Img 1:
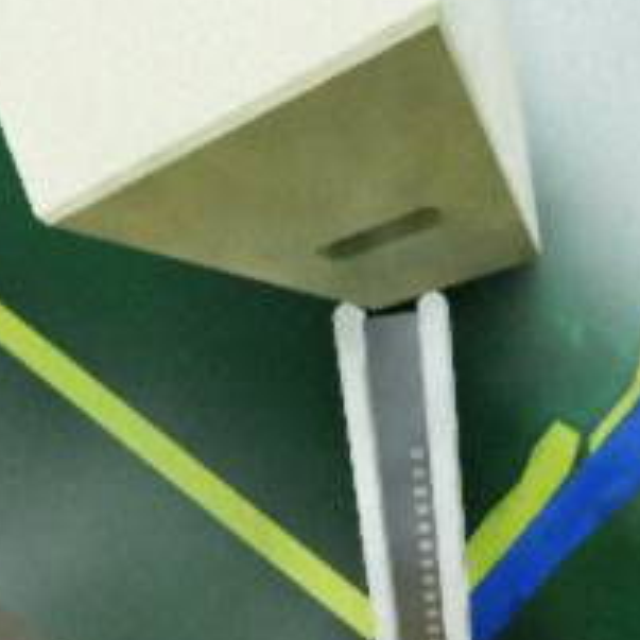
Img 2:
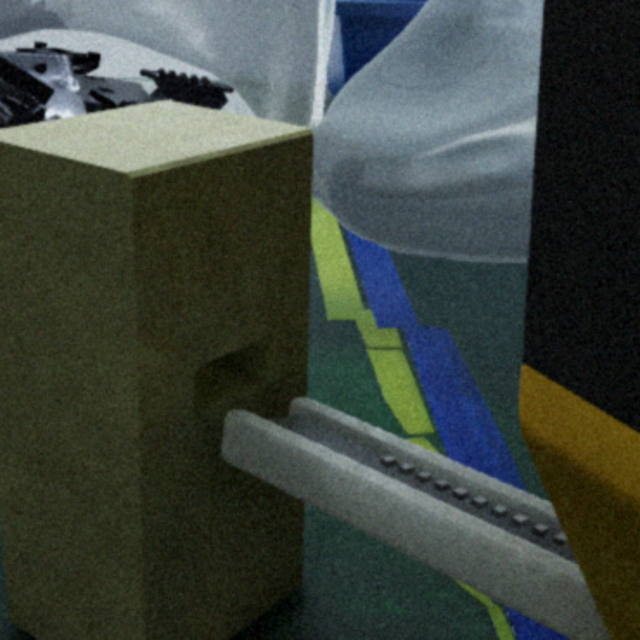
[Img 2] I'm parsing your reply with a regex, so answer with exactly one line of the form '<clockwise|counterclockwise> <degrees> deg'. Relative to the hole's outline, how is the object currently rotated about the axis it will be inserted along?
clockwise 10 deg
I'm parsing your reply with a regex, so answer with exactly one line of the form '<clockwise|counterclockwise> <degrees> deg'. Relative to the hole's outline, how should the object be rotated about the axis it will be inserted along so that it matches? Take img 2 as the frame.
counterclockwise 10 deg
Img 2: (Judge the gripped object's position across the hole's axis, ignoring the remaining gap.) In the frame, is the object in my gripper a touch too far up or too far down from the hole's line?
down
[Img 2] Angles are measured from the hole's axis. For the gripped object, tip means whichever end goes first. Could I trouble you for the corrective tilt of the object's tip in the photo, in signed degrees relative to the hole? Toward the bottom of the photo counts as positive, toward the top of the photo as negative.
+3°
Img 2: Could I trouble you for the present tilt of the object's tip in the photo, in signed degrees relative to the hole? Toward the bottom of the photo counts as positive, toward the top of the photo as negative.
-3°
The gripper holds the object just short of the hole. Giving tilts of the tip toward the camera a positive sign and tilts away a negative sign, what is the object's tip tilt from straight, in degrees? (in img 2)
-7°
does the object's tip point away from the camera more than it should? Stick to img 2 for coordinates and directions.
yes
